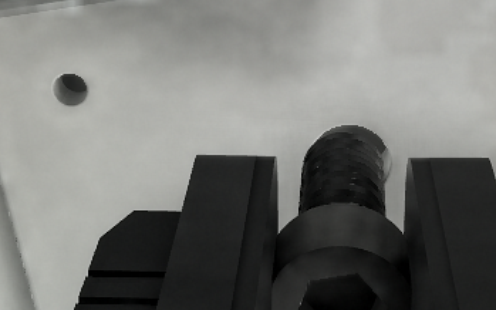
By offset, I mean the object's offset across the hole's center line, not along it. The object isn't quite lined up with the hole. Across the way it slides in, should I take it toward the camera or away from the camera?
away
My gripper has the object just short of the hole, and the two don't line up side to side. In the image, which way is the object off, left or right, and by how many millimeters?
Left, 1 mm
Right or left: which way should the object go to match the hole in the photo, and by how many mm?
Right, 1 mm
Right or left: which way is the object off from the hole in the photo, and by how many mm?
Left, 1 mm
